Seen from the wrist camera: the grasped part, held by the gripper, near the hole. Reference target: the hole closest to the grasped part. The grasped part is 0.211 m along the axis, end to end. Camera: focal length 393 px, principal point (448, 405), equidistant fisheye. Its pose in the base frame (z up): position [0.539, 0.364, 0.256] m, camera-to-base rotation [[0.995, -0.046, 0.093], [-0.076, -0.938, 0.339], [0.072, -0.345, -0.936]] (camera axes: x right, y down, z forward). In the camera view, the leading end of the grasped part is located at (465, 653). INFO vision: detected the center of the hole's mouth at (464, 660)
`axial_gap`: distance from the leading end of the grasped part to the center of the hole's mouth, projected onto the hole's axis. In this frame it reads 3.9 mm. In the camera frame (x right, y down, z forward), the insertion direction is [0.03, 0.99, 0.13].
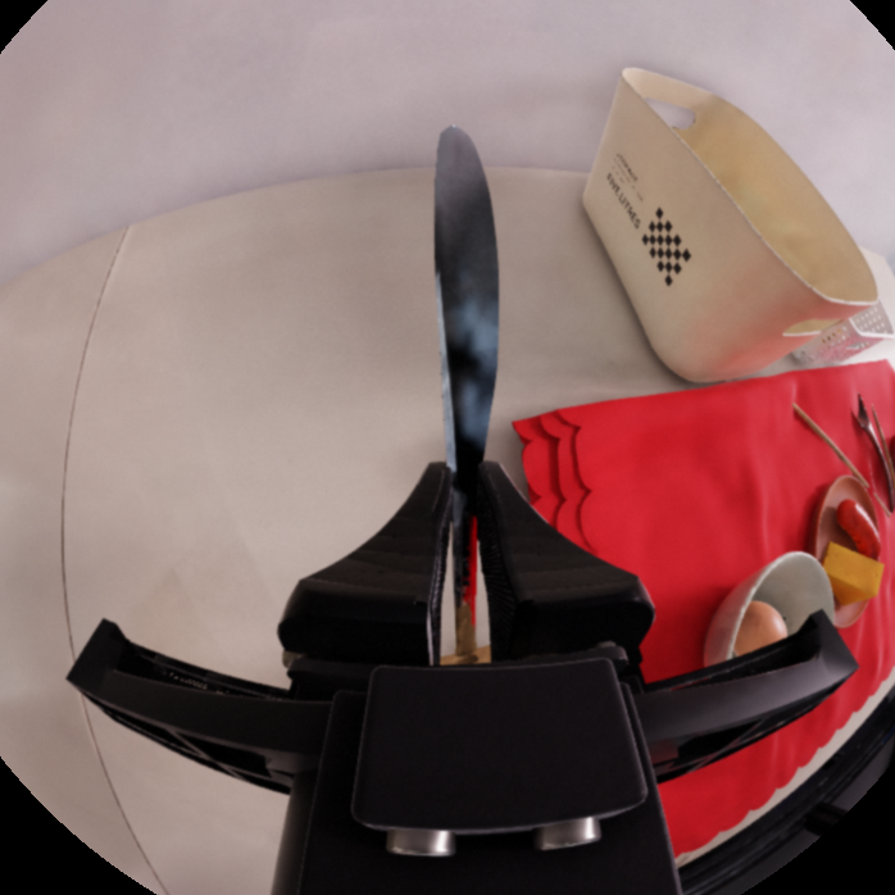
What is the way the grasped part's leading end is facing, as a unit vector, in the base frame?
[0.03, -0.70, -0.72]
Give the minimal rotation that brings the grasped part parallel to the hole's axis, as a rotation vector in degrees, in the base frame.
[-19, 1, -2]
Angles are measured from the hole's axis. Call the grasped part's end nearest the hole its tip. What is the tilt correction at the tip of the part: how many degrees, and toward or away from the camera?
19° toward the camera
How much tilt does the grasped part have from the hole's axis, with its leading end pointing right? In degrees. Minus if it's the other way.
0
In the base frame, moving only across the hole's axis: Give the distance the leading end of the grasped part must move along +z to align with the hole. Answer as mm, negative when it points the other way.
+1.4
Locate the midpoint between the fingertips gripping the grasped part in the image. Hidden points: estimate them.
(464, 489)
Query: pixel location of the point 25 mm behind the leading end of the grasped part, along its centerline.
(465, 628)
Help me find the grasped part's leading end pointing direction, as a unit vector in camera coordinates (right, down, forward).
[0.03, 0.90, 0.44]
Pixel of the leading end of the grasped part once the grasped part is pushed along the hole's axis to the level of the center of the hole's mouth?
(465, 658)
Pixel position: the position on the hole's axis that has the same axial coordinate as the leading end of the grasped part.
(464, 655)
